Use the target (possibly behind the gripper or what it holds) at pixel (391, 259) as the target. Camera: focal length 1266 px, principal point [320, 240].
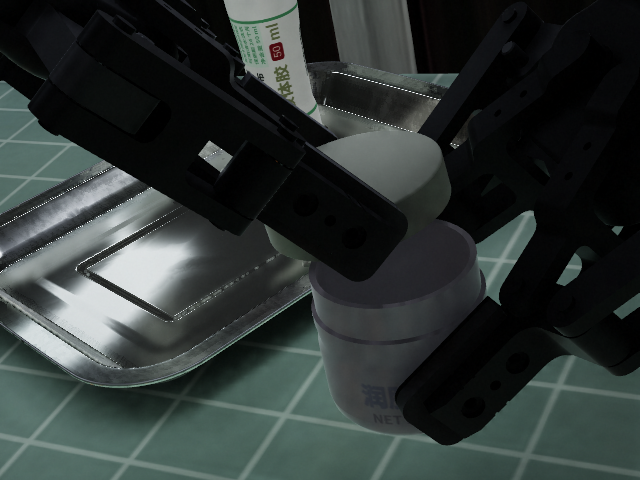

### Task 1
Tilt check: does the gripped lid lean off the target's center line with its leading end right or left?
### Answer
right
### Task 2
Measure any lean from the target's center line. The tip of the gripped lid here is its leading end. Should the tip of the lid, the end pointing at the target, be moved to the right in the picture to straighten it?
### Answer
No
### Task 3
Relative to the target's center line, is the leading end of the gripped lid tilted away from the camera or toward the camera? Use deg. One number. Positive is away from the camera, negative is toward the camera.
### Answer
-3
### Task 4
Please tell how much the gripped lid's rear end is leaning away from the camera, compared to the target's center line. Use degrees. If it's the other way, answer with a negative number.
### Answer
3
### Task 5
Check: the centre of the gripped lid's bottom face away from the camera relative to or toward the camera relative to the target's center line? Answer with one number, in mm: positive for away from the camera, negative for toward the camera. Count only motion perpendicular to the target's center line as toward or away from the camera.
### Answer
21.9
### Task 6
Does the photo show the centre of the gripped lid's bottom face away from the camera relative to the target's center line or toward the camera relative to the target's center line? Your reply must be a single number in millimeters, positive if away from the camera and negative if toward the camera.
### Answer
21.9
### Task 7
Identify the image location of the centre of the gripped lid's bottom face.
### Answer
[359, 210]
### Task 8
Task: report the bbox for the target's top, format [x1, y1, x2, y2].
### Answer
[308, 214, 476, 308]
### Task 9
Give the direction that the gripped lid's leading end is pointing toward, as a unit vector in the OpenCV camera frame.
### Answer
[0.28, 0.84, 0.46]
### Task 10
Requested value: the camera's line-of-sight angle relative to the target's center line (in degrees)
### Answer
58°
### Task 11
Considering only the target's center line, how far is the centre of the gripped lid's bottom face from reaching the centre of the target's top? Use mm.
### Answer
4.3 mm
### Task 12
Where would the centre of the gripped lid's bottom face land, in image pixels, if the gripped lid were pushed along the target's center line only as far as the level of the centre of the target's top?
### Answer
[361, 223]
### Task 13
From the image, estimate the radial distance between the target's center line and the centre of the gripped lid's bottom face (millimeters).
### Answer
22.7 mm
